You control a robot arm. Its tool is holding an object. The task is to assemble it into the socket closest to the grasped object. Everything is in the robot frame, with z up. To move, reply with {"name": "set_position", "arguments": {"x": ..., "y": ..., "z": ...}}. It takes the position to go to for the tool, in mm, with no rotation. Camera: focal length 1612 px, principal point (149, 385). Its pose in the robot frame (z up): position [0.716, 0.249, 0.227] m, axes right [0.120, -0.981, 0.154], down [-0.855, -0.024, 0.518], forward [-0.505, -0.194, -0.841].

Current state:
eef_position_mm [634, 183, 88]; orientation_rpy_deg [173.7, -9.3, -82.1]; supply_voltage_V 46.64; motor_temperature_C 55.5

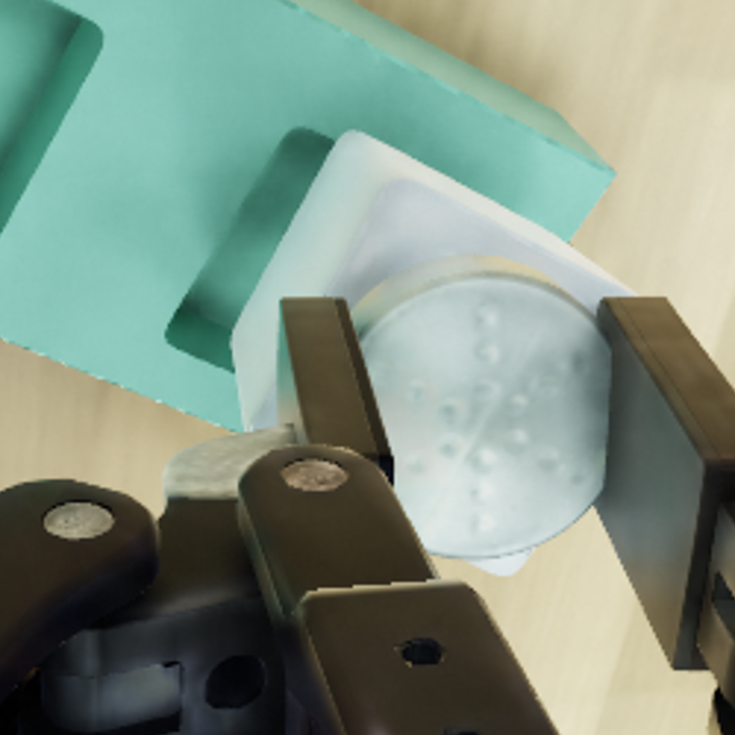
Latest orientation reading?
[173.7, -9.3, -82.1]

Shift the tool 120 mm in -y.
{"name": "set_position", "arguments": {"x": 634, "y": 63, "z": 88}}
